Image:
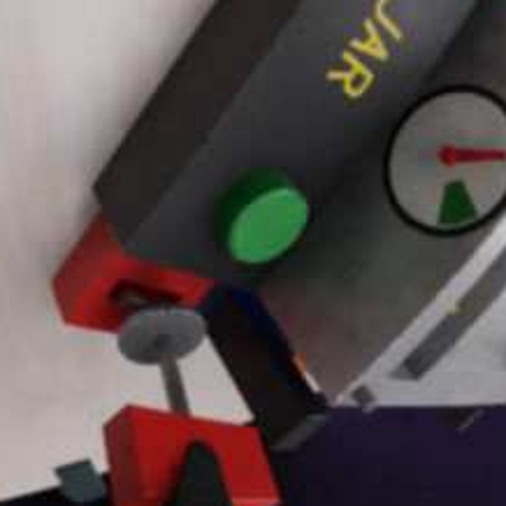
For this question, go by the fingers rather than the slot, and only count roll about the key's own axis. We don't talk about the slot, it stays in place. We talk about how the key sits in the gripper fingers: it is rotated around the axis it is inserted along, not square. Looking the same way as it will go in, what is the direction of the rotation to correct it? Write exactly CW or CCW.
CCW

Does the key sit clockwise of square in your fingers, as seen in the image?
Yes

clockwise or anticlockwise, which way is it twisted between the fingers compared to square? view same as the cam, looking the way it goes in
clockwise

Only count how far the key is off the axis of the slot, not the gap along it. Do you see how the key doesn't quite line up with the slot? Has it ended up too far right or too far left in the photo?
It's ended up too far right.

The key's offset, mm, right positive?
1.1 mm

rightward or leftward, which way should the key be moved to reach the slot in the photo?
leftward

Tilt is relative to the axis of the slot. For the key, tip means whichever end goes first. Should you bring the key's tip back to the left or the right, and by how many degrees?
The left, 10°

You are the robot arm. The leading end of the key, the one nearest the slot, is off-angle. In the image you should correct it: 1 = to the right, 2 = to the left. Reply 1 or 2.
2

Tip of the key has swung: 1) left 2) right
2

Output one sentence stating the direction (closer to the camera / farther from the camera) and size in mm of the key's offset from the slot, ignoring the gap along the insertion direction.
The key is 2.7 mm closer to the camera.

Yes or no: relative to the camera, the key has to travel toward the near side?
No
